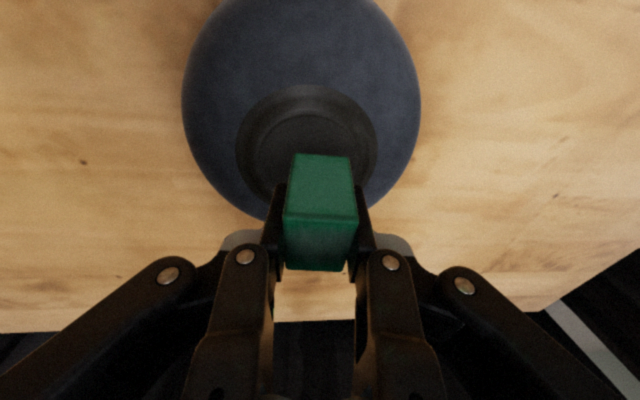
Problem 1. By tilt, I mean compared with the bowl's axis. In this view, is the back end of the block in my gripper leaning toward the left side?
Yes
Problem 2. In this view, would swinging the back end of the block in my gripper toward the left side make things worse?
Yes
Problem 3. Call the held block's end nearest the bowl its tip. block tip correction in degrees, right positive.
-5
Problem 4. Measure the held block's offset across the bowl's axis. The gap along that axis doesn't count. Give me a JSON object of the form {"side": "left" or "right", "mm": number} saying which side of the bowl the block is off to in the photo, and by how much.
{"side": "right", "mm": 4.1}
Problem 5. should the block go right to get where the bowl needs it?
no
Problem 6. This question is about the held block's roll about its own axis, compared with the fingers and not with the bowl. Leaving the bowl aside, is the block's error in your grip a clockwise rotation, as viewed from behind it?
Yes
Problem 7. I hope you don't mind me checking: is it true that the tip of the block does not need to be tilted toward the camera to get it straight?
Yes
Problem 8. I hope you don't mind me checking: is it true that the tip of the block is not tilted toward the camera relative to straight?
No
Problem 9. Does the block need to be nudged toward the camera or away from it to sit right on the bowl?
Toward it
